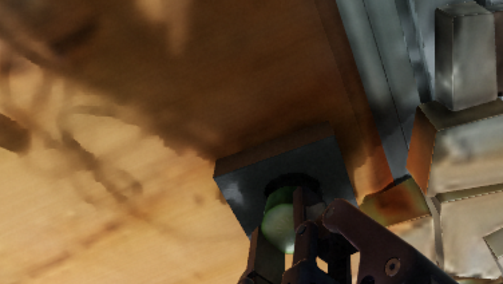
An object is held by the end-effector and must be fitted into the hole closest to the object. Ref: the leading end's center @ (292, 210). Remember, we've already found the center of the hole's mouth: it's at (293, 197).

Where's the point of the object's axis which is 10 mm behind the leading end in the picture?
(291, 219)
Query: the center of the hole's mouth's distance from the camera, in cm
22.1 cm
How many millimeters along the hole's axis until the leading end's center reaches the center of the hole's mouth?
6.7 mm
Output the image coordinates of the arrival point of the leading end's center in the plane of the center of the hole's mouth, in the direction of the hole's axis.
(291, 203)
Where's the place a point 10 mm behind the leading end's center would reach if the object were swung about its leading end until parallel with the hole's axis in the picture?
(294, 221)
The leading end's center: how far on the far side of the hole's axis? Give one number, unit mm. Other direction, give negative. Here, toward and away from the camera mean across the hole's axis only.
+5.2
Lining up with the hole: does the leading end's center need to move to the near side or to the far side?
Near side
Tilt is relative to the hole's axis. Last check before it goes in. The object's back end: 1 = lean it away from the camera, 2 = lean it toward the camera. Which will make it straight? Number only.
1
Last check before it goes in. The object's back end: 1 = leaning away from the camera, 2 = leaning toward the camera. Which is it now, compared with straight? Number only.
2
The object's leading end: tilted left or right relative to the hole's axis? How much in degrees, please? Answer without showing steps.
Right, 8°
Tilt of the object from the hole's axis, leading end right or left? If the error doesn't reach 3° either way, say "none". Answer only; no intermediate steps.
Right
